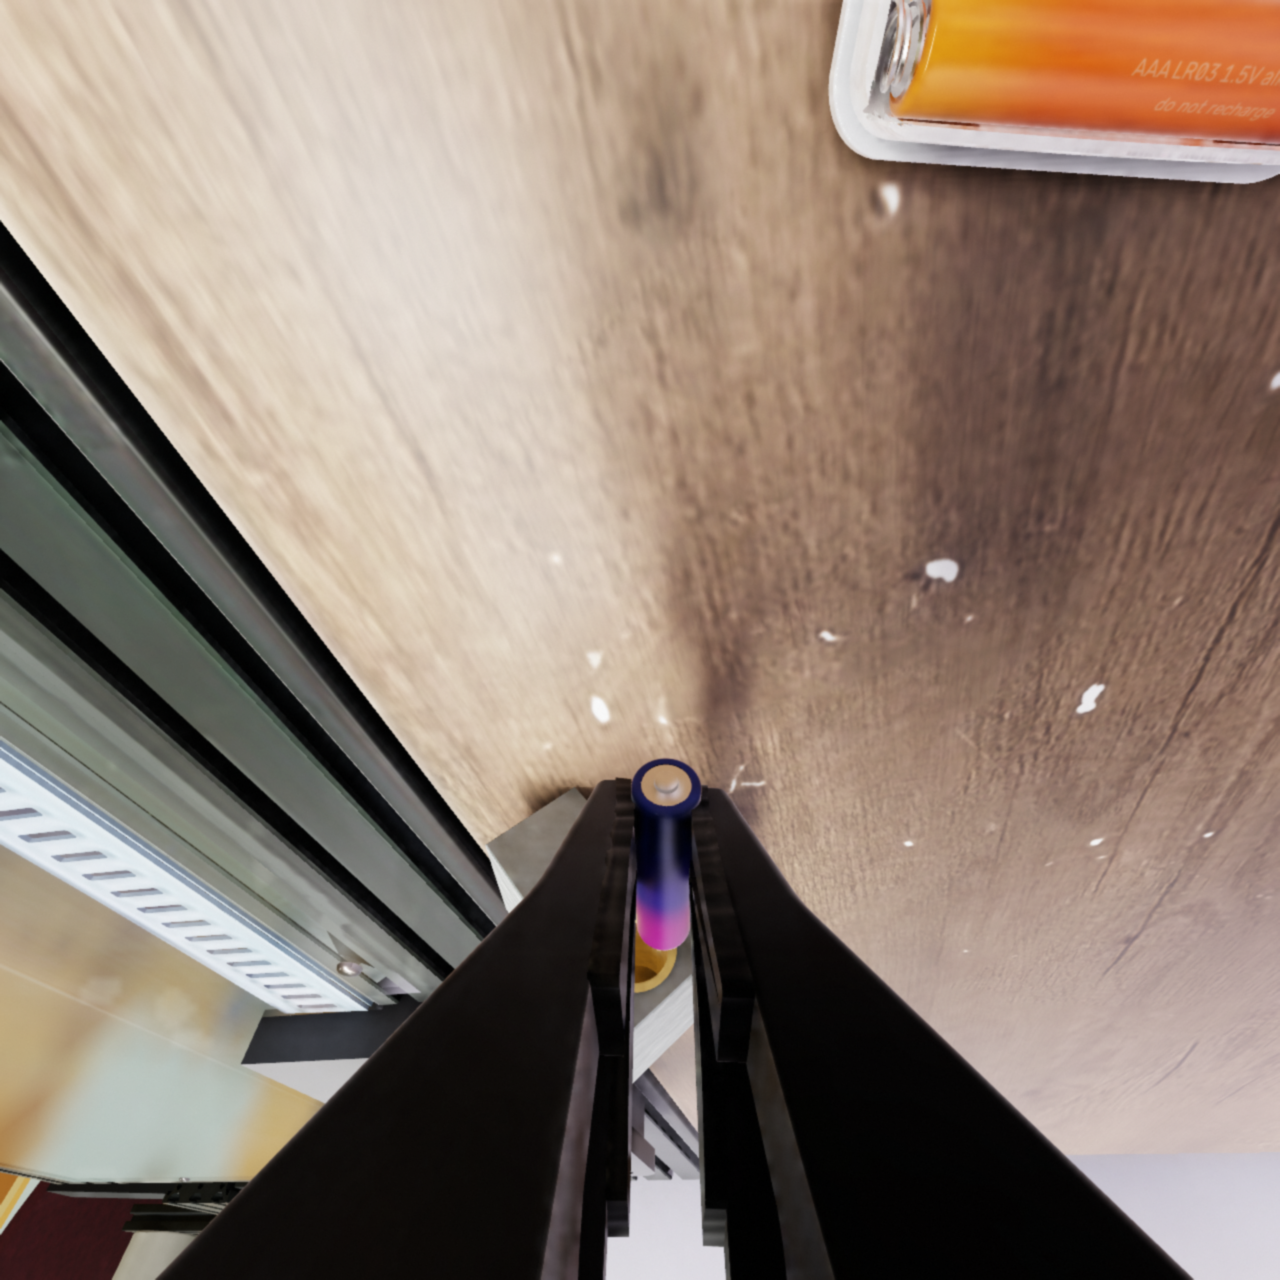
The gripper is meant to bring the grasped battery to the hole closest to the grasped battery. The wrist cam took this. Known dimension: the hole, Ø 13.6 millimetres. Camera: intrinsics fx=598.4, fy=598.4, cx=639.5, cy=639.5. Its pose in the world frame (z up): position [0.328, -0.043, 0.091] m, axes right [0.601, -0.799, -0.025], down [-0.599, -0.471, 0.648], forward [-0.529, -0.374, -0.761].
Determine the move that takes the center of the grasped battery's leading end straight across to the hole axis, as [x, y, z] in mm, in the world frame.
[-3.4, 4.4, -0.5]
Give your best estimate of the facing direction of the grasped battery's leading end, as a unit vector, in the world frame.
[-0.79, -0.61, 0.01]
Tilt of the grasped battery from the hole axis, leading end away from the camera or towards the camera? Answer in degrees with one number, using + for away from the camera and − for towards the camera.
-1
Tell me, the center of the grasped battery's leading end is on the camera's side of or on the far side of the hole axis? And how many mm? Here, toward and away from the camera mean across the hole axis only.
camera's side, 0.6 mm
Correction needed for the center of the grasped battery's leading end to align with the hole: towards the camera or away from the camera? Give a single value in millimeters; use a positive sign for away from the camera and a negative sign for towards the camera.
0.6
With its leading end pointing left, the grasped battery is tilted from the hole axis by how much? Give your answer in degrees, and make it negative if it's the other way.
0
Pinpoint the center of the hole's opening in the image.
(635, 947)
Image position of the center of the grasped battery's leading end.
(663, 924)
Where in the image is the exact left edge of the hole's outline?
(602, 947)
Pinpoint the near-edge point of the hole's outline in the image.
(634, 983)
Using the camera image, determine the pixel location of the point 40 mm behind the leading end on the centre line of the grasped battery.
(665, 798)
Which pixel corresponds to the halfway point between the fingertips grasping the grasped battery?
(665, 820)
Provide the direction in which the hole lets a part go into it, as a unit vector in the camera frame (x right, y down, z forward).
[0.01, 0.76, 0.65]
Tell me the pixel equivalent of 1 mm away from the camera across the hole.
5.1
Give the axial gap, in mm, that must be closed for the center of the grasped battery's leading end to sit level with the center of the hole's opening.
11.5 mm
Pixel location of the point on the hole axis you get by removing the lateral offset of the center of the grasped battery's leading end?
(634, 921)
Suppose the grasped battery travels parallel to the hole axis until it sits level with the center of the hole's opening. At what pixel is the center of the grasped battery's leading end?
(662, 950)
